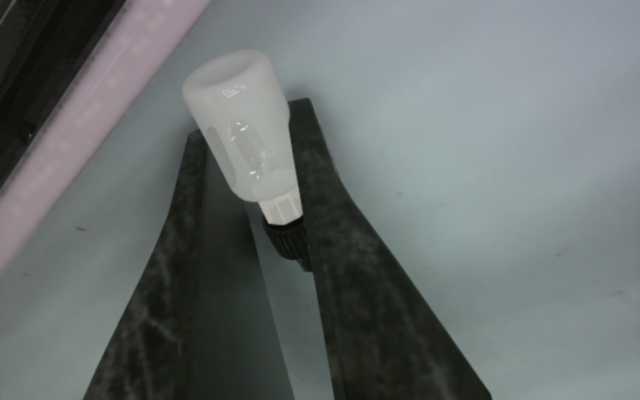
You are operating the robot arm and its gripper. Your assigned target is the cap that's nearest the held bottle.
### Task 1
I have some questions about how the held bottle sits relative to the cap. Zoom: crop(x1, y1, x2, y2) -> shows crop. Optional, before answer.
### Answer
crop(160, 40, 420, 300)
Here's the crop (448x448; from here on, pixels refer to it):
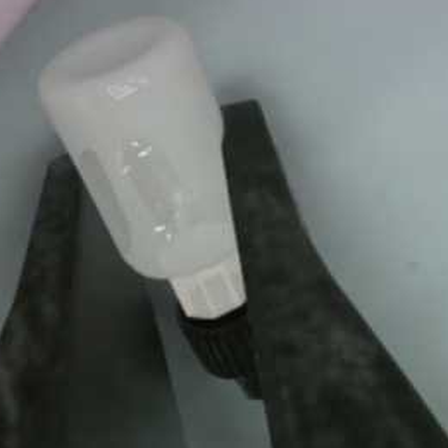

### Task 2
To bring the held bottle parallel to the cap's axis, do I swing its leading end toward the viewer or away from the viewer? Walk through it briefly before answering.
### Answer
If it were straight, the held bottle would be seen about 50° from end-on
It's seen about 54° from end-on
Its back end leans 54 - 50 = 4° away from the viewer, so its leading end points toward the viewer
So: away

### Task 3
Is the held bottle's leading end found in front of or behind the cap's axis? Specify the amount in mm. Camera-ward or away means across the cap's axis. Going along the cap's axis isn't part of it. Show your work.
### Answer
Leading end at [216, 292], cap at [219, 298]
Gap along the axis ≈ 6.6 mm
Pushed straight in, it lands at [230, 320]
Its miss has a component of 25.3 px toward the viewer
Scale that way ≈ 4.03 px/mm
Offset = 25.3 / 4.03 = 6.3 mm
So: 6.3 mm in front

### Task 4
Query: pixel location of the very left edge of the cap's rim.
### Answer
[181, 316]

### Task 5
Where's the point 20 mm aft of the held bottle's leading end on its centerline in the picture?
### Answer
[169, 186]

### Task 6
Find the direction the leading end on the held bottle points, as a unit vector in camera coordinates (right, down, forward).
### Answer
[0.29, 0.75, 0.59]

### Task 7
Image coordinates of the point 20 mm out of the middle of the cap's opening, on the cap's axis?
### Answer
[176, 205]

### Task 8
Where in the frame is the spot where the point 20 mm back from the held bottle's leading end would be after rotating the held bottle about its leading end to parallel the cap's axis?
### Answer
[169, 191]
